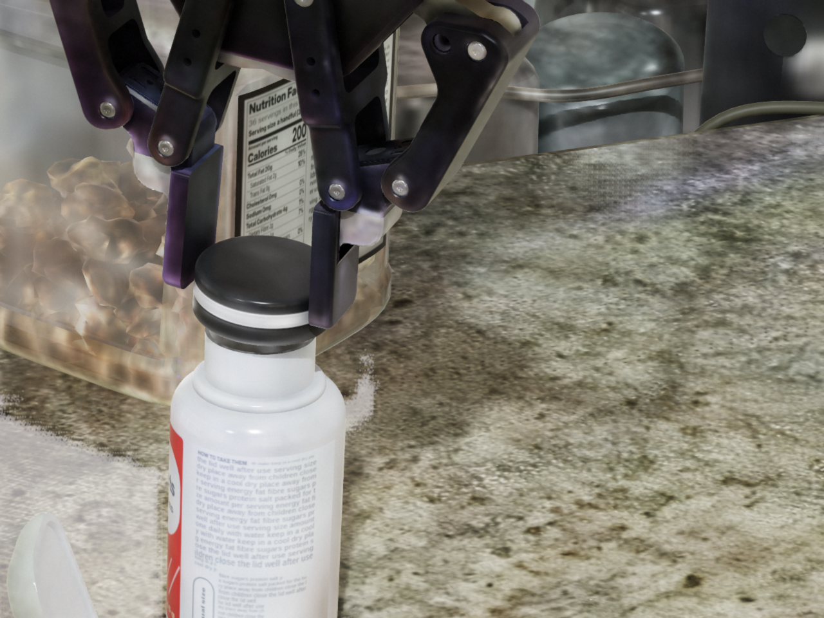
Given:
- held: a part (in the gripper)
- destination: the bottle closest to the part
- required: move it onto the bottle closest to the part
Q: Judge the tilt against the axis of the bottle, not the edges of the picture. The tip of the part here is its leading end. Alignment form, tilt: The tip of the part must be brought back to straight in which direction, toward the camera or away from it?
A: The tip must be brought back 4.7° toward the camera.
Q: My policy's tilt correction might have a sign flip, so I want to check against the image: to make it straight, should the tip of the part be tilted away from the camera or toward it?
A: The tip should be tilted toward the camera.
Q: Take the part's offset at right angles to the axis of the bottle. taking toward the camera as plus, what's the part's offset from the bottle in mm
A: +4.5 mm
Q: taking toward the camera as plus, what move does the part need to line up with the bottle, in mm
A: -4.5 mm
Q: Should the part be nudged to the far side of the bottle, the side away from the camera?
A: Yes
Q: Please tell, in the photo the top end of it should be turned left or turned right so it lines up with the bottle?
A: left
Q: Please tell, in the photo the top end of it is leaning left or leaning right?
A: right
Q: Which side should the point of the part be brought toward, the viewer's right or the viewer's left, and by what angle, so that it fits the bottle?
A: The viewer's right, 2.3°
